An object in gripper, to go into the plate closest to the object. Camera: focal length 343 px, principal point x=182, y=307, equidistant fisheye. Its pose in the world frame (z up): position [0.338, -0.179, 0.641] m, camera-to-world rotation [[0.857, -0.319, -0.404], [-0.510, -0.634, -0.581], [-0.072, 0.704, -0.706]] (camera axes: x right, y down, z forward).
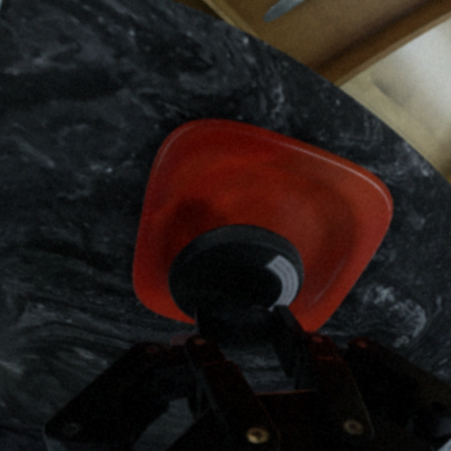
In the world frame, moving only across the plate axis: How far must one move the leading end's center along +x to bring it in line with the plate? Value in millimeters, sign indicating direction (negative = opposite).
12.0

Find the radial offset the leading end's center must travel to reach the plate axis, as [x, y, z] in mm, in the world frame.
[12.0, -11.8, 0.0]

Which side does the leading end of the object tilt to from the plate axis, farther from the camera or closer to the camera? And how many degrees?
8° closer

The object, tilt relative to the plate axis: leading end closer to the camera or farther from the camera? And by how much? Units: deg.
8° closer

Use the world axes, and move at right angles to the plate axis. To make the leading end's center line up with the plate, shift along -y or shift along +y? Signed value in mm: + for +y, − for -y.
-11.8

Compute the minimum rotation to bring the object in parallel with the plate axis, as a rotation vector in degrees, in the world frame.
[-9, 0, 0]

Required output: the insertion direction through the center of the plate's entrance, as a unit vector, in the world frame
[0.00, 0.00, -1.00]

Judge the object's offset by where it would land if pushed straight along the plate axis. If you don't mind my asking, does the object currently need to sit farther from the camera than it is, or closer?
farther

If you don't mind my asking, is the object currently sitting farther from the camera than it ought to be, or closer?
closer
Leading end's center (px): x=235, y=270
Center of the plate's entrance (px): x=258, y=256
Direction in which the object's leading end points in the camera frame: [-0.01, -0.79, 0.61]
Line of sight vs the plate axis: 37°
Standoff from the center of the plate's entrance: 20.1 mm
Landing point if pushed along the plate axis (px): x=233, y=249
